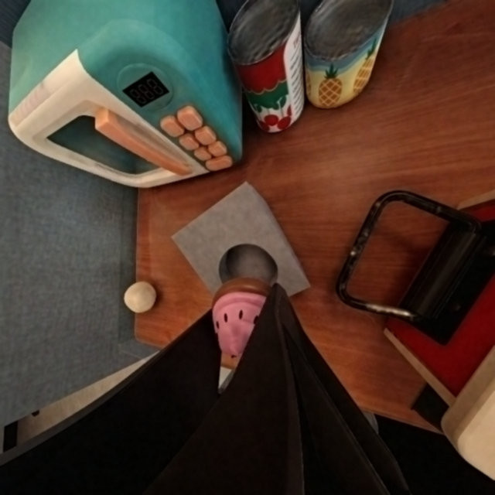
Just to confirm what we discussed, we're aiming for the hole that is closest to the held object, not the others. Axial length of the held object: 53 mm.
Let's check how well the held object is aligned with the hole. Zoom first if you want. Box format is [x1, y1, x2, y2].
[150, 230, 350, 430]
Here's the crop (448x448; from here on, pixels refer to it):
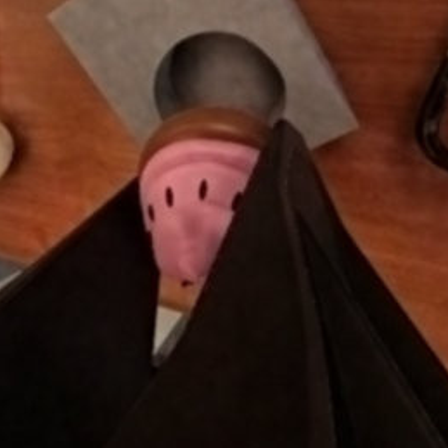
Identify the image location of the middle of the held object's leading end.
(231, 133)
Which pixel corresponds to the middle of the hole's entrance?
(217, 96)
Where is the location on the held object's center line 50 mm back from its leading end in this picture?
(200, 265)
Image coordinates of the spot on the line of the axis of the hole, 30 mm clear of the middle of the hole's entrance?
(202, 134)
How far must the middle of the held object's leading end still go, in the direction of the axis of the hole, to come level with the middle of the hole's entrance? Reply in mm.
13.5 mm
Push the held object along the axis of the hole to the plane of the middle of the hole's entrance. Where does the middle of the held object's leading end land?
(235, 116)
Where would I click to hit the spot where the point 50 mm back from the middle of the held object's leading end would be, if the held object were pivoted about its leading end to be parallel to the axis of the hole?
(205, 241)
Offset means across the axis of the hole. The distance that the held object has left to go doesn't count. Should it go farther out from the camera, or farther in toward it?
Farther in toward the camera, 6.0 mm.
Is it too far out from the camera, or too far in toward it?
Too far out from the camera, 6.0 mm.
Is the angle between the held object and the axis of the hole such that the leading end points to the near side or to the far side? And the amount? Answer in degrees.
Near side, 9°
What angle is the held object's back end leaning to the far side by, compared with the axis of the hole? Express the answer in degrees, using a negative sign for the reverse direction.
+9
